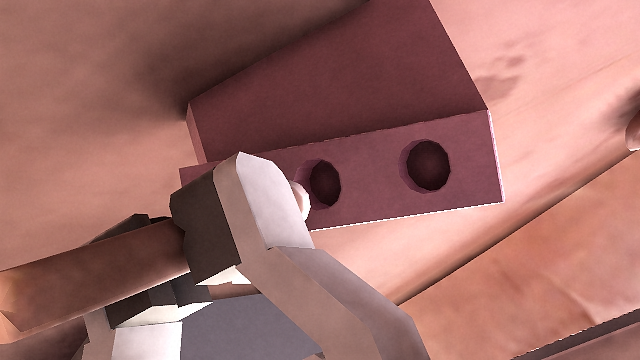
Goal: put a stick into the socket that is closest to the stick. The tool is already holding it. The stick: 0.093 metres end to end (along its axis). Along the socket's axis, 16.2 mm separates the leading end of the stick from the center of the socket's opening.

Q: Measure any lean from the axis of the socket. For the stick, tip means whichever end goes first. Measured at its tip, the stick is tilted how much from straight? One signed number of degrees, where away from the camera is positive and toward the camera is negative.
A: -3°
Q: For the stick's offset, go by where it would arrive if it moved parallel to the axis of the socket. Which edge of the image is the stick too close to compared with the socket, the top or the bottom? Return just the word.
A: bottom
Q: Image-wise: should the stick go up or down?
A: Up
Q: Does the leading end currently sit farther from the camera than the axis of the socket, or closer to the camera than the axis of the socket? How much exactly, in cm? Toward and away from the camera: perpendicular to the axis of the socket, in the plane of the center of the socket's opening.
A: 0.3 cm farther
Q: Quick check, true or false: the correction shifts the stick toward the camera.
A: True
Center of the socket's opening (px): [317, 184]
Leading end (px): [288, 204]
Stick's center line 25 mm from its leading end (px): [244, 213]
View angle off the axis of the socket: 17 degrees
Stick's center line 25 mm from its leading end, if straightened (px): [250, 213]
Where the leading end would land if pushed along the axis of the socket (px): [308, 199]
